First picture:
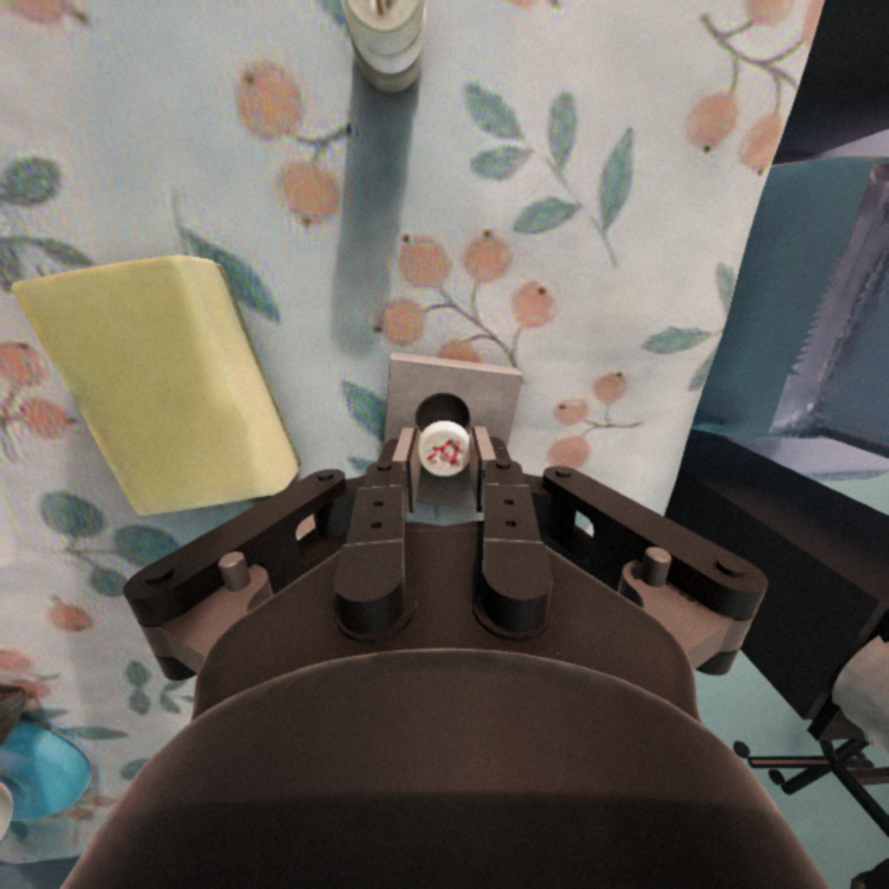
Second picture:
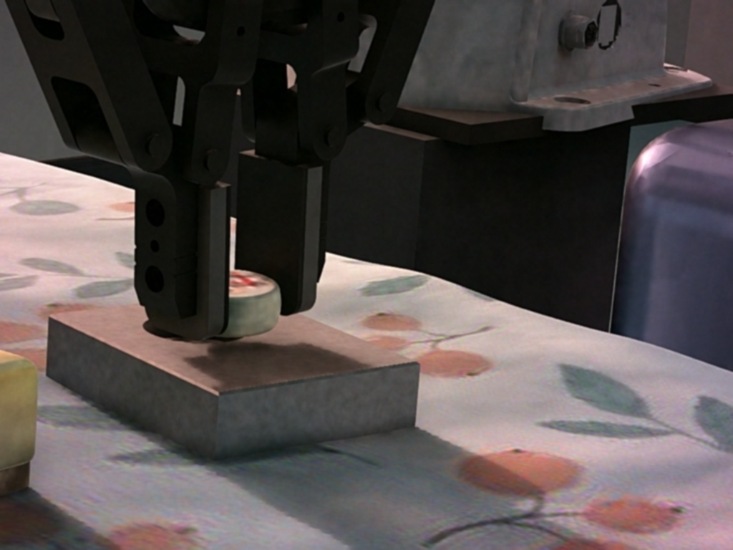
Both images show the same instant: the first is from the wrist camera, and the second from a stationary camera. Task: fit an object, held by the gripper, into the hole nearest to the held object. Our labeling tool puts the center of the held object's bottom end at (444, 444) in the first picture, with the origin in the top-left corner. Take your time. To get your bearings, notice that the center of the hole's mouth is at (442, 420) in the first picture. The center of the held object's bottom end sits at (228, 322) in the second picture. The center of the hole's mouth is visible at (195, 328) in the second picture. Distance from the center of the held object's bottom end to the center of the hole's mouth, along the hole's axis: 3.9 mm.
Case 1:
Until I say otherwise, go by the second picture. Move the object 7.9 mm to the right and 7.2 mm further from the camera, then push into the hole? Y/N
No. That move goes the wrong way. Tilt the object's tail end 3 degrees further from the camera, pivoting on its leading end. Move the object 7.9 mm to the left and 7.2 mm further from the camera. Then guide it straight in.
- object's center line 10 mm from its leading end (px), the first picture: (444, 453)
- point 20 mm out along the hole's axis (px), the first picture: (444, 435)
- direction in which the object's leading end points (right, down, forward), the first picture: [0.00, -0.41, 0.91]
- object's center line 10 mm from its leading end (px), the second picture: (230, 283)
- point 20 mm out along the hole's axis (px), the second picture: (200, 249)
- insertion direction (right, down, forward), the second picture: [-0.08, 0.97, 0.24]
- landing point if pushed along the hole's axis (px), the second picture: (227, 338)
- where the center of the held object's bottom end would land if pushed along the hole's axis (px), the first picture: (444, 441)

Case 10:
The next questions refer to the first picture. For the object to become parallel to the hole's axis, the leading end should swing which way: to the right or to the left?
left

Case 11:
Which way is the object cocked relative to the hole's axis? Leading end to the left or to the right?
right

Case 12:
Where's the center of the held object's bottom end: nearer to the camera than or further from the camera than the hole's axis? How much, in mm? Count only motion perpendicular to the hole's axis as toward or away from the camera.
further, 10.7 mm
